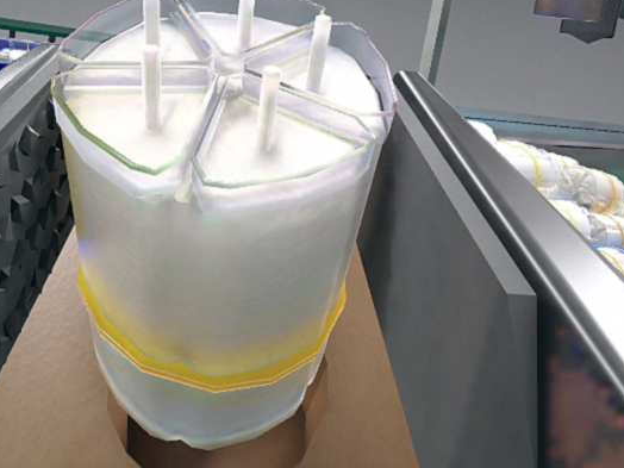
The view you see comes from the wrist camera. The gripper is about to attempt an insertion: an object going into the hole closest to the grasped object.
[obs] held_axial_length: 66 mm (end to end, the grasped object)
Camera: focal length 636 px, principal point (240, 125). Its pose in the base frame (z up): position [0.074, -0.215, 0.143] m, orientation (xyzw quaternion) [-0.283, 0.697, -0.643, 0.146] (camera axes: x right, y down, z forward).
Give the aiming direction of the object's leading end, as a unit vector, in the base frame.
[0.25, -0.47, -0.85]

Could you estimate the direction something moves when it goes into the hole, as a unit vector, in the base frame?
[0.34, -0.60, -0.73]

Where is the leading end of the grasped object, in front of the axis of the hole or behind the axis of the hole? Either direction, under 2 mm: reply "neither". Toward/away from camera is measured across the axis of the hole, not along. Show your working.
Leading end at (209, 341), hole at (218, 372)
Gap along the axis ≈ 15.4 mm
Pushed straight in, it lands at (209, 370)
Its miss has a component of 1.7 px away from the viewer
Scale that way ≈ 5.23 px/mm
Offset = 1.7 / 5.23 = 0.3 mm
Answer: neither

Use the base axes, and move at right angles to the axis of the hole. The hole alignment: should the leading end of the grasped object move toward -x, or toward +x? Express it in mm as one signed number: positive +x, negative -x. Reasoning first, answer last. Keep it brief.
Move to the right ≈ 1.7 mm, along [-0.78, -0.61, 0.14]
Move away from the viewer ≈ -0.3 mm, along [0.52, -0.52, 0.67]
x: 1.7 × -0.78 + -0.3 × 0.52 = -1.5 mm
Answer: -1.5

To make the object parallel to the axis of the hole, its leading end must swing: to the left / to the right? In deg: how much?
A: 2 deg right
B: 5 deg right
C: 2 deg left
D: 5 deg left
A

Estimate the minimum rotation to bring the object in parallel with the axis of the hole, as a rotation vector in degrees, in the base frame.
[-10, -6, 0]

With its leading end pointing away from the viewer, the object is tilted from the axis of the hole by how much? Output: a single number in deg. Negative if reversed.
-11

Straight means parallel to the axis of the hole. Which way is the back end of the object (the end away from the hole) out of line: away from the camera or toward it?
Away from the camera
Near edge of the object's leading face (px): (207, 453)
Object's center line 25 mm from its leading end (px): (215, 250)
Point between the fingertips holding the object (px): (223, 145)
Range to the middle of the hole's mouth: 13.3 cm
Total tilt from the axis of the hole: 11 deg
